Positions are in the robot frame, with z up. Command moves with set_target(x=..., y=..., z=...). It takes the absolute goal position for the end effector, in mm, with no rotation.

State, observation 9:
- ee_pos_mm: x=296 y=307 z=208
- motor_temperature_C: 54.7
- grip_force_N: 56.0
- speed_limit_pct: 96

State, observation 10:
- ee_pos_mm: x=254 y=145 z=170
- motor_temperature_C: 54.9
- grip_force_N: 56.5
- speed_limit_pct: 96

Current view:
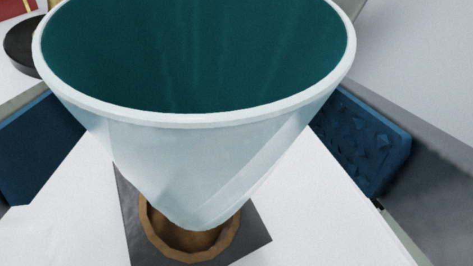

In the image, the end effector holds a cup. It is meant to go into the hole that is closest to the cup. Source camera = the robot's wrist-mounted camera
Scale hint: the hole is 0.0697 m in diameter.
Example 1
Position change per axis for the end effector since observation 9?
x=-42 y=-162 z=-38
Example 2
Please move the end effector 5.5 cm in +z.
set_target(x=254, y=145, z=225)
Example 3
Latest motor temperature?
54.9 C
